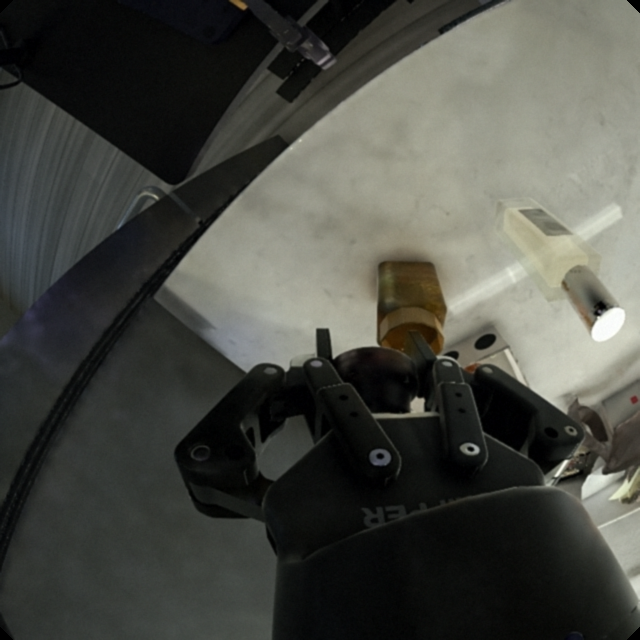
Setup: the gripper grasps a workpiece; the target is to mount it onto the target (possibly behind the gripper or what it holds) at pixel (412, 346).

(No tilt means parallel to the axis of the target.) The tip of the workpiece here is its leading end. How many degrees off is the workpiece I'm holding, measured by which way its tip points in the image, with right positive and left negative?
-2.9°
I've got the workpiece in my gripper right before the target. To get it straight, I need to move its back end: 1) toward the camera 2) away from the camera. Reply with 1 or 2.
1
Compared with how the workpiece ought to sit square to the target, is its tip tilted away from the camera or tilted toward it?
Toward it
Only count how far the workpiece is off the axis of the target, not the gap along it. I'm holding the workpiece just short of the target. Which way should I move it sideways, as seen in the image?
Right.
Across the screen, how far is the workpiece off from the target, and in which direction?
24 mm to the left
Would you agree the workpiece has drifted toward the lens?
Yes
